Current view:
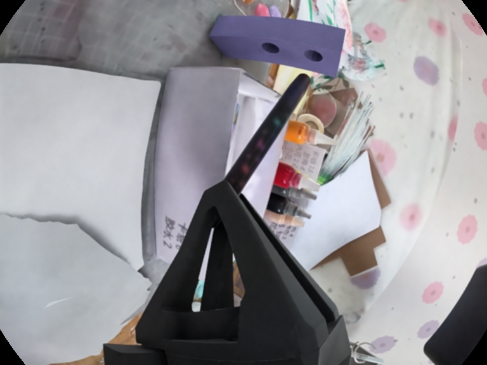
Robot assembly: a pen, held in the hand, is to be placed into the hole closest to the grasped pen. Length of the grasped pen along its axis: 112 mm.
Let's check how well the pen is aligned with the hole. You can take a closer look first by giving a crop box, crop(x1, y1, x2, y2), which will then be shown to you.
crop(230, 30, 350, 150)
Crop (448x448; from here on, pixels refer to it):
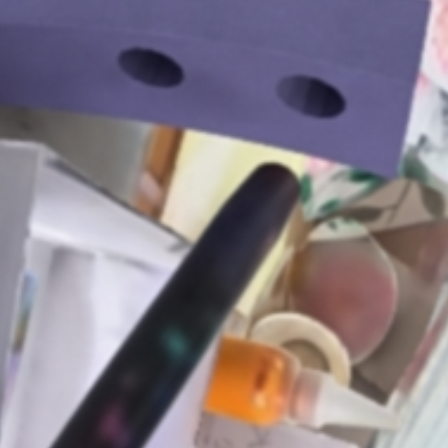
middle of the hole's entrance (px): (310, 97)
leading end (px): (282, 175)
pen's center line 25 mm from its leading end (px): (219, 267)
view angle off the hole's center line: 55.4°
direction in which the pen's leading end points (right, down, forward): [0.55, -0.83, 0.10]
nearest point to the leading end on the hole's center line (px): (284, 186)
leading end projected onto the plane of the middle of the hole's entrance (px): (309, 85)
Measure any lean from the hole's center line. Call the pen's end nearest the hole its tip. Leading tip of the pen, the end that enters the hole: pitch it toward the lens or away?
Toward the lens
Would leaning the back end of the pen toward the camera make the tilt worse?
Yes
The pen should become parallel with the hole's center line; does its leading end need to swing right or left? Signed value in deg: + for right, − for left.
-12.6
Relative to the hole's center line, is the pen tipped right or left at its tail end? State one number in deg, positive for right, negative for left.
-12.6
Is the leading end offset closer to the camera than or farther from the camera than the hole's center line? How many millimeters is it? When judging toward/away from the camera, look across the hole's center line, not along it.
4 mm closer
